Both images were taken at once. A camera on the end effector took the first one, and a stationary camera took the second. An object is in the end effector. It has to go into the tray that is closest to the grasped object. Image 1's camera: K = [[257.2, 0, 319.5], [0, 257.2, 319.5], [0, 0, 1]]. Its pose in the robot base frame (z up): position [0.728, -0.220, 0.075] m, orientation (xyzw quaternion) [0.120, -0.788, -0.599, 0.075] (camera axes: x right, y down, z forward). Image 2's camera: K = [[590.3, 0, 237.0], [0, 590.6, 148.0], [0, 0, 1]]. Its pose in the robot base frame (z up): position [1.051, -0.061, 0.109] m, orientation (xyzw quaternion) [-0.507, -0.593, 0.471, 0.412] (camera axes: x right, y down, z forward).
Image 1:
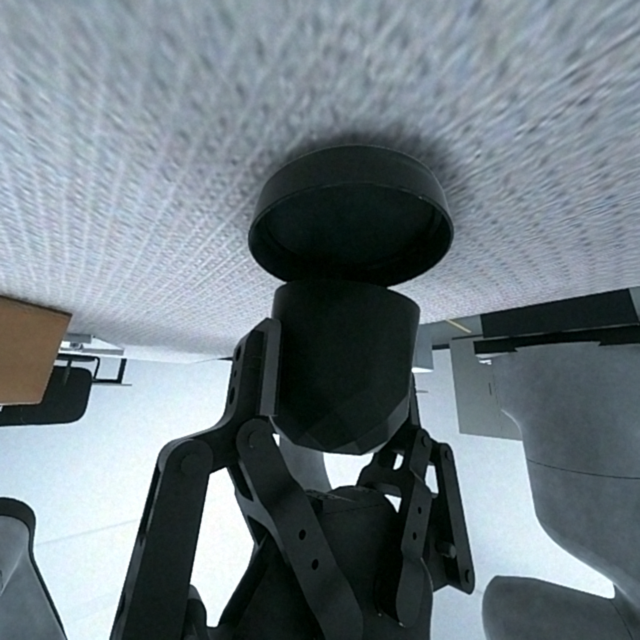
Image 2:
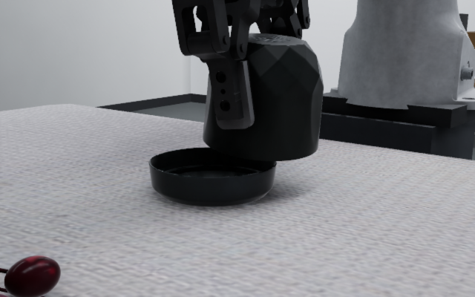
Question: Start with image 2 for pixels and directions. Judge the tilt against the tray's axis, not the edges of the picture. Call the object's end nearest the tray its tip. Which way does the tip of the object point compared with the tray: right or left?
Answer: Left
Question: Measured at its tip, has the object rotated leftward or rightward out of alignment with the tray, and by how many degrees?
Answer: Leftward, 3°
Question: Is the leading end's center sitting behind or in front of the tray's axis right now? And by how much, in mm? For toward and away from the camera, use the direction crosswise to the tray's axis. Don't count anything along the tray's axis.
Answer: behind, 6.2 mm
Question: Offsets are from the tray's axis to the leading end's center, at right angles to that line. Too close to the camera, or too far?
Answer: Too far.
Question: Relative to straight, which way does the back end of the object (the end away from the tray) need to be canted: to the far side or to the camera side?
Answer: Far side
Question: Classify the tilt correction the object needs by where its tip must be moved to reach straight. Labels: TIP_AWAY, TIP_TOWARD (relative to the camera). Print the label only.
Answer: TIP_TOWARD
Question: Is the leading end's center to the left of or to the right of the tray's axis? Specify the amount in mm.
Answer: right, 30.2 mm
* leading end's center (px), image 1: (344, 307)
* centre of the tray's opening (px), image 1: (346, 256)
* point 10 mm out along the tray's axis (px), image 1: (346, 278)
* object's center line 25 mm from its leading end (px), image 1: (338, 354)
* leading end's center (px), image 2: (260, 140)
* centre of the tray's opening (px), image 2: (212, 161)
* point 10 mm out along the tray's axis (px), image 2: (213, 145)
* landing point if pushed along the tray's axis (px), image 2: (259, 159)
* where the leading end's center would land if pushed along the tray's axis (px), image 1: (344, 285)
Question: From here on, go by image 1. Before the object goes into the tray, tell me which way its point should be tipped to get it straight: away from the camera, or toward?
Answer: Away
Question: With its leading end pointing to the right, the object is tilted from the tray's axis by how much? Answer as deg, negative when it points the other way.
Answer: 7
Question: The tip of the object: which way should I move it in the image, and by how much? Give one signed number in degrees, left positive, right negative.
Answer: 7°
